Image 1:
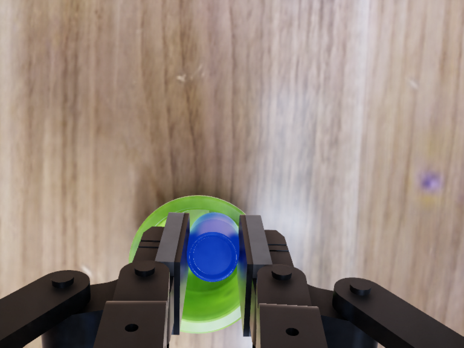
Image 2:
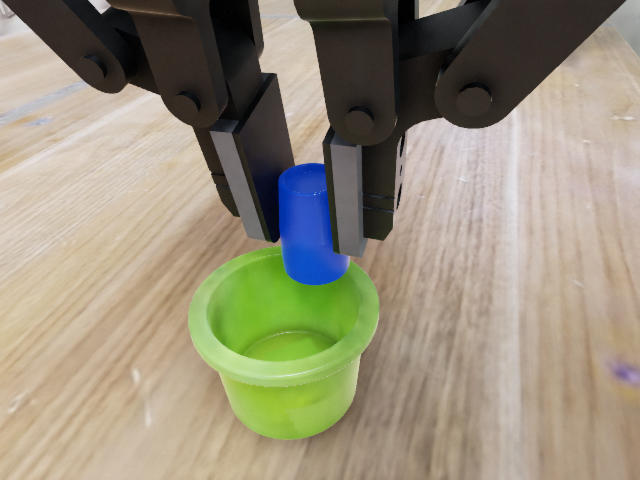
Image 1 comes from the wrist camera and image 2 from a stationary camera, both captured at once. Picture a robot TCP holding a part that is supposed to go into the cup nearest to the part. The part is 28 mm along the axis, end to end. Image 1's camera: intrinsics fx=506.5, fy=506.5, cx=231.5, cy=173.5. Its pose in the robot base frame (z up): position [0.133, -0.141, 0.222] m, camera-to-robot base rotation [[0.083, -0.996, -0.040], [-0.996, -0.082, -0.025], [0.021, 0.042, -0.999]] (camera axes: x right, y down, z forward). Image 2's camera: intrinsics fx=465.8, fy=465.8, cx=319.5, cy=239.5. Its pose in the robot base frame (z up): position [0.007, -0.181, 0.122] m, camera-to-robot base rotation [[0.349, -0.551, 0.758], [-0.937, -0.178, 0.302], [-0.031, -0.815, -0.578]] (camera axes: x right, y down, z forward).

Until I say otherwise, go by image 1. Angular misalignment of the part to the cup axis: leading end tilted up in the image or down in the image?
up
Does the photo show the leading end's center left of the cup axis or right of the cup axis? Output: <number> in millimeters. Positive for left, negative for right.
-6.2
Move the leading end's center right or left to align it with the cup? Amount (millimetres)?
left, 6.2 mm
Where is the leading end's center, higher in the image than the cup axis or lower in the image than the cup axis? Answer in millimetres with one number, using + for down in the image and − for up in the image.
-11.3
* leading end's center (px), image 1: (214, 237)
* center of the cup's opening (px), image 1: (198, 265)
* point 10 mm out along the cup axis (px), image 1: (196, 271)
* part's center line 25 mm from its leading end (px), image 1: (212, 255)
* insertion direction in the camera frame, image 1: [-0.02, -0.04, 1.00]
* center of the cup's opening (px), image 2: (284, 299)
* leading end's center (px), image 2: (316, 263)
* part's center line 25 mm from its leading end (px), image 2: (310, 187)
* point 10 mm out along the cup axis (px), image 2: (281, 271)
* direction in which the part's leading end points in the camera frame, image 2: [0.05, 0.79, 0.62]
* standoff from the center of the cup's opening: 5.1 mm
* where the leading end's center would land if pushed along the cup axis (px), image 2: (317, 277)
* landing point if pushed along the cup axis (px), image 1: (214, 235)
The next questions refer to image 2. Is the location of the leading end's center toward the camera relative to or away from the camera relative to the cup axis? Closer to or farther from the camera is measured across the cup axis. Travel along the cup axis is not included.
away
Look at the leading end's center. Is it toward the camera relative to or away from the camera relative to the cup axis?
away
